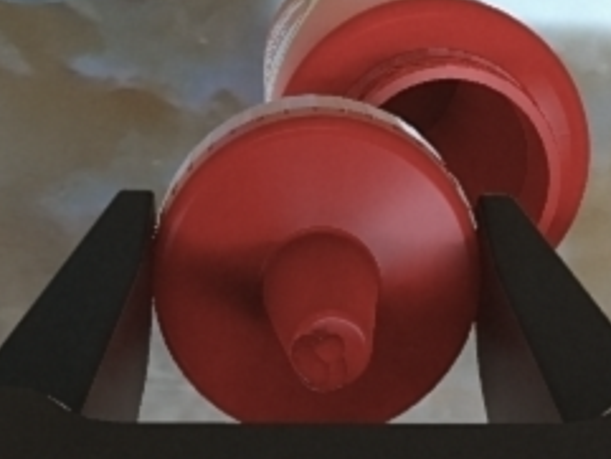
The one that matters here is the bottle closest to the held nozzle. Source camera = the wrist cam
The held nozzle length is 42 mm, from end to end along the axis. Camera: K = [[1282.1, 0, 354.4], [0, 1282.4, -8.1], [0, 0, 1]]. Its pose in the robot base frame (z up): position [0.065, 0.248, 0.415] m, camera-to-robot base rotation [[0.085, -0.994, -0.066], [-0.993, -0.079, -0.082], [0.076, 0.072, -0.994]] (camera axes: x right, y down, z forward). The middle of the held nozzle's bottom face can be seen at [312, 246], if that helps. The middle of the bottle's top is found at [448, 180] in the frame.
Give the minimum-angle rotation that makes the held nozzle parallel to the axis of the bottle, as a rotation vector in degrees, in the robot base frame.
[0, 0, 0]

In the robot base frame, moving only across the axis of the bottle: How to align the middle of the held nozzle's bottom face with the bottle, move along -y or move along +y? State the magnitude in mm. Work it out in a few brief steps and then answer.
Move right ≈ 18.2 mm, along [0.09, -1.00, 0.00]
Move down in the image ≈ -6.5 mm, along [-1.00, -0.09, 0.00]
y: 18.2 × -1.0 + -6.5 × -0.09 = -17.6 mm
Final answer: -y, 17.6 mm

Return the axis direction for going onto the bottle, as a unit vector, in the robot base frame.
[0.00, 0.00, -1.00]

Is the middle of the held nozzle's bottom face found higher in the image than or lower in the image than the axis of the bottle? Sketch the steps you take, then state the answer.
Leading end at [312, 246], bottle at [448, 180]
Gap along the axis ≈ 7.2 mm
Pushed straight on, it lands at [309, 231]
Its miss has a component of 49.0 px down in the image
Scale that way ≈ 7.53 px/mm
Offset = 49.0 / 7.53 = 6.5 mm
Final answer: lower

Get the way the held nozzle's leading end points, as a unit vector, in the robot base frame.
[0.00, 0.00, -1.00]

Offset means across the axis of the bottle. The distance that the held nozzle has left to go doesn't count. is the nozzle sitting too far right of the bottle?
no

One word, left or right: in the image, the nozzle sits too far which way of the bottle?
left

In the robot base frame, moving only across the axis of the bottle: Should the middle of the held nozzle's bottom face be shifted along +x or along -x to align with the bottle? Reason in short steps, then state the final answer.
Move right ≈ 18.2 mm, along [0.09, -1.00, 0.00]
Move down in the image ≈ -6.5 mm, along [-1.00, -0.09, 0.00]
x: 18.2 × 0.09 + -6.5 × -1.0 = 8.1 mm
Final answer: +x

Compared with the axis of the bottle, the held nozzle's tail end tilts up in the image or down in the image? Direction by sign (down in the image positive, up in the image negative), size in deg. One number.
0

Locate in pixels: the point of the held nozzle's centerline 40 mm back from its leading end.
[332, 363]

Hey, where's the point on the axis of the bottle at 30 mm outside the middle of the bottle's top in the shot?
[489, 240]

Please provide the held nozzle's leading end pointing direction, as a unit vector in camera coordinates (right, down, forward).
[-0.08, -0.08, 0.99]

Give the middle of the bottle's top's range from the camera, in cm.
17.1 cm

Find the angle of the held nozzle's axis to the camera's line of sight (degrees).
16 degrees

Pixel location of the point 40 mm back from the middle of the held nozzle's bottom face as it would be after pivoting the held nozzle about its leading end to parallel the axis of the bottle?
[330, 361]
